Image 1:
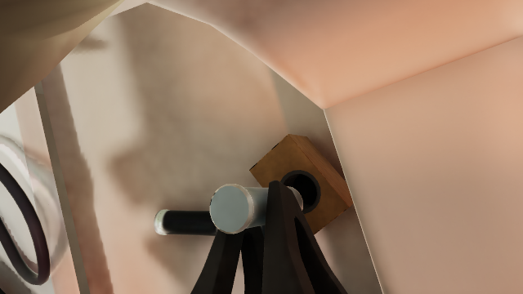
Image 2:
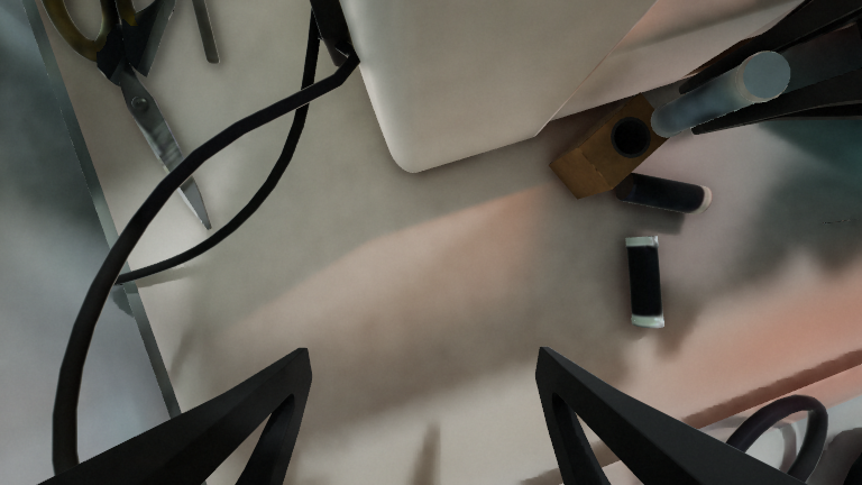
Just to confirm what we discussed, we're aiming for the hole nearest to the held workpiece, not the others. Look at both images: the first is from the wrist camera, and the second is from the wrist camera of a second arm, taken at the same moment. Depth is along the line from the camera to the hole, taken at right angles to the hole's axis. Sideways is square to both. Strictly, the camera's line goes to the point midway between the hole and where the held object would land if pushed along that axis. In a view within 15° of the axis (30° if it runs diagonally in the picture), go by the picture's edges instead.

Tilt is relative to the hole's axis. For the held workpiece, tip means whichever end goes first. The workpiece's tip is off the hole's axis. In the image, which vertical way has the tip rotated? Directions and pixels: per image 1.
Down

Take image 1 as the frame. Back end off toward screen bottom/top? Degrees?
Toward screen top, 8°

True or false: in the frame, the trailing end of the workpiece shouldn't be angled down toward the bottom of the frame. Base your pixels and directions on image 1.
False

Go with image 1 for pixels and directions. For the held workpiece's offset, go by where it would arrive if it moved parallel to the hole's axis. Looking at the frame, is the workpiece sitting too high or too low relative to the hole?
Too low

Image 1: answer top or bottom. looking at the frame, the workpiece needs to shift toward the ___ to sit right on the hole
top

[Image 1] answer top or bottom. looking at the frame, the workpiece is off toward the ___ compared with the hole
bottom

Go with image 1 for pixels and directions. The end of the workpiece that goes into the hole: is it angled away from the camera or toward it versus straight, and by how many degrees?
Toward the camera, 2°
